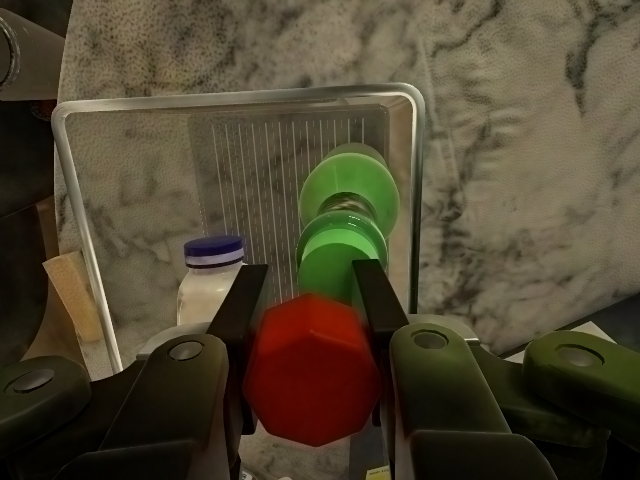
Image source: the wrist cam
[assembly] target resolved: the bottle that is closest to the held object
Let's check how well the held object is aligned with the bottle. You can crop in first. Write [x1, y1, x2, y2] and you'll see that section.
[190, 220, 430, 460]
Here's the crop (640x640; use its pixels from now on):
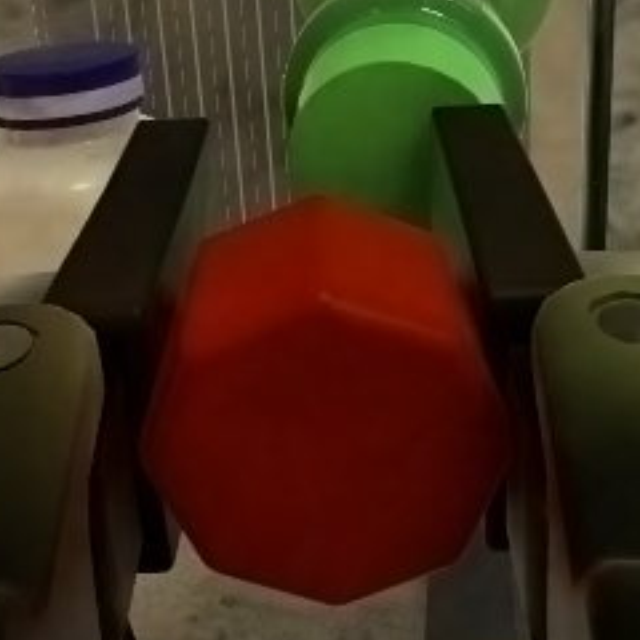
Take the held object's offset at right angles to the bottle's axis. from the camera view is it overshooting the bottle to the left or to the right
to the left
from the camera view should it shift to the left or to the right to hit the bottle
to the right
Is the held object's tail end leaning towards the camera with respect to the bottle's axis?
yes
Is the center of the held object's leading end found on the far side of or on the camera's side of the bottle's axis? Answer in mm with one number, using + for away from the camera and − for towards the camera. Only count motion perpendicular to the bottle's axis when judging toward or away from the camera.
+3
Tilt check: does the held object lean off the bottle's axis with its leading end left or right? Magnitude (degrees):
left, 7°
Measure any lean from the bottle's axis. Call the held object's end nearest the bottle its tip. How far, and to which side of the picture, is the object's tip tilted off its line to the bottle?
7° to the left
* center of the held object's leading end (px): [325, 343]
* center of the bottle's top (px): [394, 163]
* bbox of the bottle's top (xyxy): [286, 59, 503, 260]
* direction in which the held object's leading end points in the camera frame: [-0.02, -0.30, 0.95]
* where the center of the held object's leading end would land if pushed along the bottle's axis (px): [360, 183]
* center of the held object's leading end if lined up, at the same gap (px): [370, 319]
